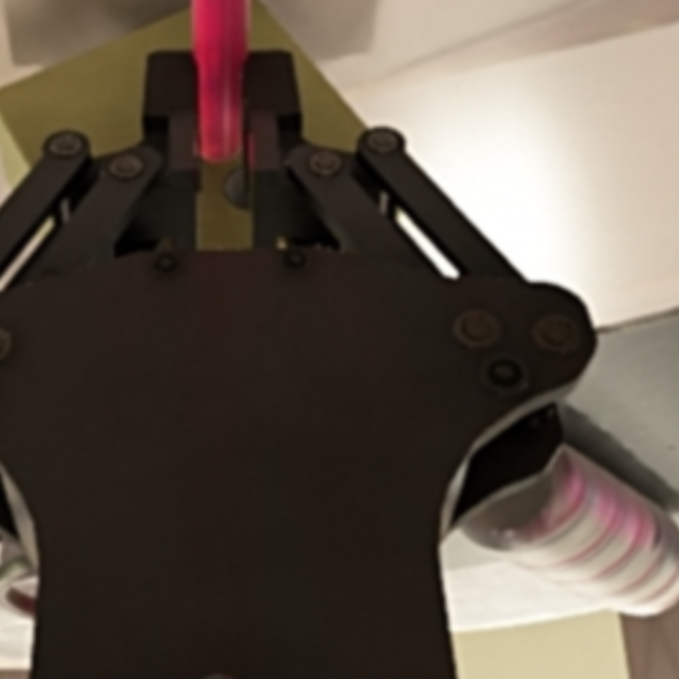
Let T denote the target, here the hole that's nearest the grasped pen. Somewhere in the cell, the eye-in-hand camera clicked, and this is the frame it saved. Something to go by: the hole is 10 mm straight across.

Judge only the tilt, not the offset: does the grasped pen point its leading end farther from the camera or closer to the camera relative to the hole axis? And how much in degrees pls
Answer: Farther, 3.8°
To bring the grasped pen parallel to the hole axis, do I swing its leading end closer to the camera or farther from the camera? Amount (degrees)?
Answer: Closer, 3.8°
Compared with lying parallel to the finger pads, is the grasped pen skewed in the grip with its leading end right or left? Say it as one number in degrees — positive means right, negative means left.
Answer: 0.3
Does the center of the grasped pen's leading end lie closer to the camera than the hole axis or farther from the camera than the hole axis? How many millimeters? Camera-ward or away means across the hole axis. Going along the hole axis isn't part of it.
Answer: Farther, 3.2 mm
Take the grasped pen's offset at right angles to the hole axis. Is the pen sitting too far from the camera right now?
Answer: Yes
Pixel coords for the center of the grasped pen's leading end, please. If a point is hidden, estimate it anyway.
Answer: (219,147)
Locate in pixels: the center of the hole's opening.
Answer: (252,187)
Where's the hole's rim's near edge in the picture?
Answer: (251,209)
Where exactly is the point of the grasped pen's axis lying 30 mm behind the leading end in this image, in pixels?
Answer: (220,50)
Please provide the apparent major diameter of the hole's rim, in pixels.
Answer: 53 px
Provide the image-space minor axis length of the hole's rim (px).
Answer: 43 px
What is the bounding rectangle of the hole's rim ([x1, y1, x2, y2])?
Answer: [225, 165, 278, 209]
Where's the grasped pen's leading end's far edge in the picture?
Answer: (219,128)
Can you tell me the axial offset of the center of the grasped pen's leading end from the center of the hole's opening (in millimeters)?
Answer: 8.3 mm
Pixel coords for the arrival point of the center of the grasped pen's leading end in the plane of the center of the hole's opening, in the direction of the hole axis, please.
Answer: (218,172)
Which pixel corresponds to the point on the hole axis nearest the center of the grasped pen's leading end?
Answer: (253,162)
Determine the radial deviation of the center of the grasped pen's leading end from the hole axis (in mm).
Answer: 7.2 mm
